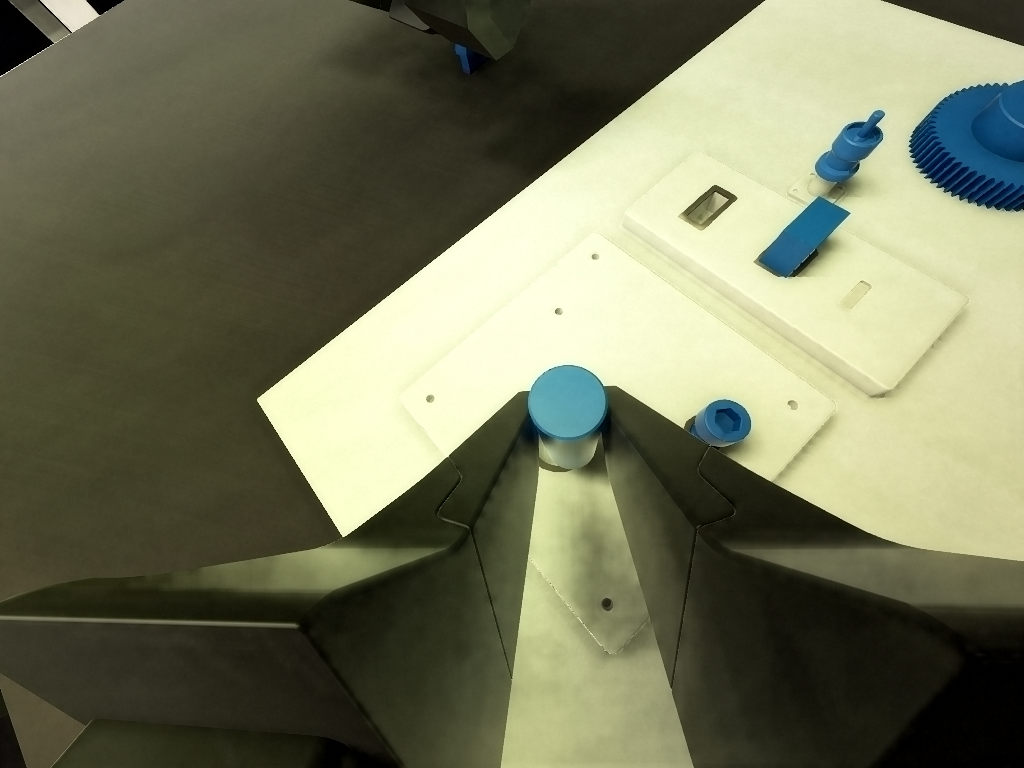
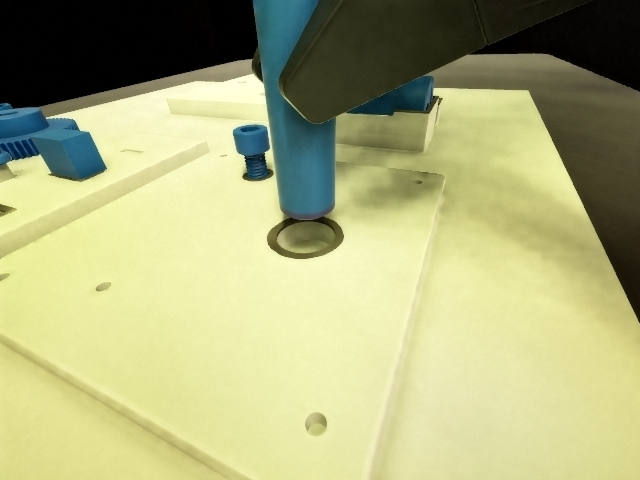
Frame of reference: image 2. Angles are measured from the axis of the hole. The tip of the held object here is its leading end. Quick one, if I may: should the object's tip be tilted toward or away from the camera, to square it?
Toward
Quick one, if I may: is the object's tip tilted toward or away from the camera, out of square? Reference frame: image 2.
Away
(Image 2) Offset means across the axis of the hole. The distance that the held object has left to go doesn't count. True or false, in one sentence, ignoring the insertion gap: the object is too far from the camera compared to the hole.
True, it is too far from the camera.
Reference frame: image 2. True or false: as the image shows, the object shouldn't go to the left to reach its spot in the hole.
False
